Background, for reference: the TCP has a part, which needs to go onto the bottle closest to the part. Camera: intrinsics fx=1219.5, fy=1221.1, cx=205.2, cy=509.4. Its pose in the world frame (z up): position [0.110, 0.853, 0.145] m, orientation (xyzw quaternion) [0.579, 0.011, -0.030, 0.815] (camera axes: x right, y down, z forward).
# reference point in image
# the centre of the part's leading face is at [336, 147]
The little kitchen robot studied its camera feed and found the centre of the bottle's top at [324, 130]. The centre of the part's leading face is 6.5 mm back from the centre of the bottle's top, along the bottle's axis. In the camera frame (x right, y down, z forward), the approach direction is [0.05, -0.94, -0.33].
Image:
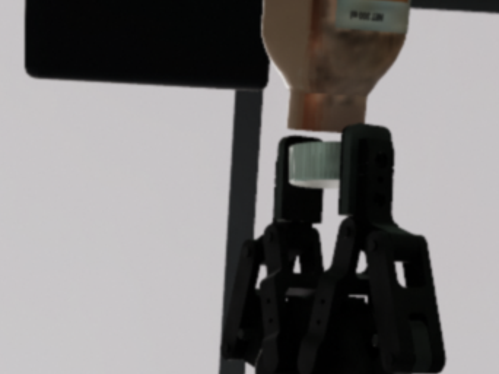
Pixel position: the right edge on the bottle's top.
[364, 133]
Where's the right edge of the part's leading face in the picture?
[383, 148]
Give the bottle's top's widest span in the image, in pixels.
78
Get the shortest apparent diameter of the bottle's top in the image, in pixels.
2
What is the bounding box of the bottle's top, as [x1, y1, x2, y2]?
[285, 128, 364, 133]
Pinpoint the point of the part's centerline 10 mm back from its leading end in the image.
[335, 171]
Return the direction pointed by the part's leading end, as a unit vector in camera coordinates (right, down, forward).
[0.02, -0.99, -0.16]
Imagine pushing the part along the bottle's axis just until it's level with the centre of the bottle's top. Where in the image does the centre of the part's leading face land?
[337, 132]
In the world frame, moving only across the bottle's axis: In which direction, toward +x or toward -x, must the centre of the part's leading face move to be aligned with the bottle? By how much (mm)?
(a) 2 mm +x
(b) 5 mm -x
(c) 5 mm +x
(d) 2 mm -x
b
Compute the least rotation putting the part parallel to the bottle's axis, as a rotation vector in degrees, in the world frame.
[10, -2, 0]
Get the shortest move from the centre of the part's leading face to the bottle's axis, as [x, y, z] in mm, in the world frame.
[-5.1, -8.1, 0.0]
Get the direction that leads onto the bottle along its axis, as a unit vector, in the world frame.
[0.00, 0.00, -1.00]
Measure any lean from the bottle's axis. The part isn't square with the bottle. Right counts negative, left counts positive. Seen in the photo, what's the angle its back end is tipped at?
-3°
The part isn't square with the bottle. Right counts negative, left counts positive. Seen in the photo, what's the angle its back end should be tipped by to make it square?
3°
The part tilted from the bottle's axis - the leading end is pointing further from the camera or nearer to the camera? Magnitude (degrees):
10 deg further
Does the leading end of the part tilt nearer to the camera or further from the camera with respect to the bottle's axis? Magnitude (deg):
10 deg further
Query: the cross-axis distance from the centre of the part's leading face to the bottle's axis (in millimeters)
10
